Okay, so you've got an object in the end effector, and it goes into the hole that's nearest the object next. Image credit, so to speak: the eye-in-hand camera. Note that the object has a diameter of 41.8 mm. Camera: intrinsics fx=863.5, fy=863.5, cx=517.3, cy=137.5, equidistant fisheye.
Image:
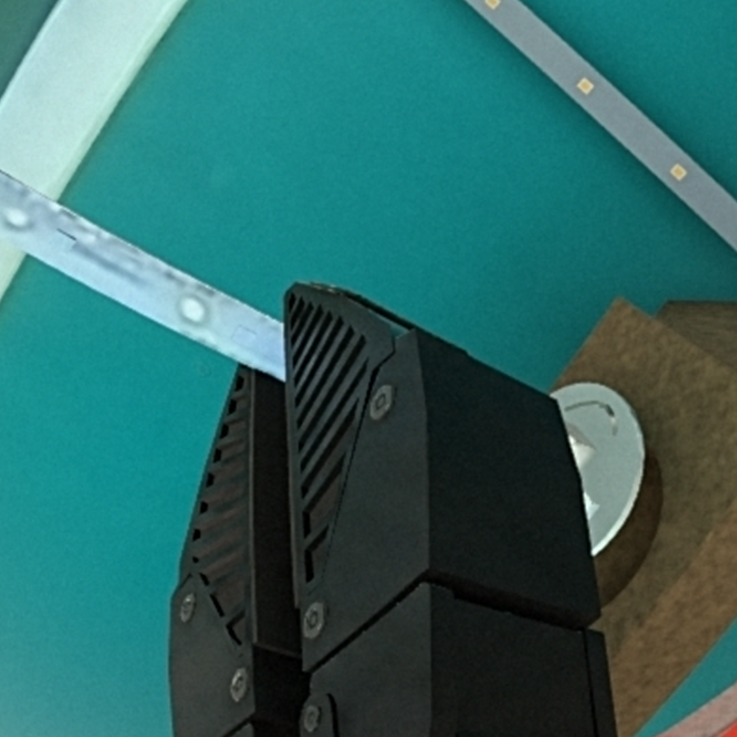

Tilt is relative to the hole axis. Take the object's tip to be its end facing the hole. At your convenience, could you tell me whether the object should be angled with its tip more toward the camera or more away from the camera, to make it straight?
Toward
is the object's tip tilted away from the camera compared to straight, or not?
yes
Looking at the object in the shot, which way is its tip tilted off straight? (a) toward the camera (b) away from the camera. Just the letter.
b
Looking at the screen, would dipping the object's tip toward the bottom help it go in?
Yes
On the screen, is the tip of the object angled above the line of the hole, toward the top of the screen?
Yes
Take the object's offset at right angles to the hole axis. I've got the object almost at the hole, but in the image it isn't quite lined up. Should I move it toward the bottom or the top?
bottom
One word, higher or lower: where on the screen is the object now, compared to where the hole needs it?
higher
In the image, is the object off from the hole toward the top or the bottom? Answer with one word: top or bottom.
top
